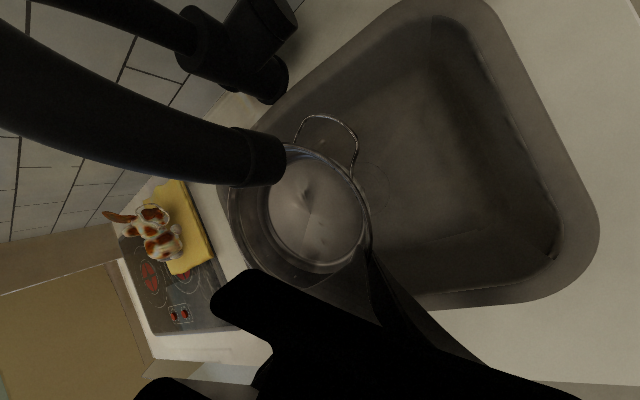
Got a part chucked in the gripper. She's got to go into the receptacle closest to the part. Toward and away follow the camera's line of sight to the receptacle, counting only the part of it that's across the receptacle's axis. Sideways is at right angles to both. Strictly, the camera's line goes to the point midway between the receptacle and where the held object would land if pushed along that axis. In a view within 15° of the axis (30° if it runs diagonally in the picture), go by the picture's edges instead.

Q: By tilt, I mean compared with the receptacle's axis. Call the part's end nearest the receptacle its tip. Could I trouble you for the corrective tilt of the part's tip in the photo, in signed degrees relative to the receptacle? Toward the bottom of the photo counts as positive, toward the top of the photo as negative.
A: +6°
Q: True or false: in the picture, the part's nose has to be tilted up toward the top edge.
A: False
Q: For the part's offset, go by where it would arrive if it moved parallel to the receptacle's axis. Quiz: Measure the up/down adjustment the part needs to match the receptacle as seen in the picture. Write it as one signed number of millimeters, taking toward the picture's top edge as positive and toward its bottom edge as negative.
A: +2 mm
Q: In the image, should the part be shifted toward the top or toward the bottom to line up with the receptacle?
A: Toward the top
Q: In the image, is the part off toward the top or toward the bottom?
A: Bottom
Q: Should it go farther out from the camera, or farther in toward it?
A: Farther in toward the camera, 10 mm.
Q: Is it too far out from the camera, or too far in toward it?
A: Too far out from the camera, 10 mm.
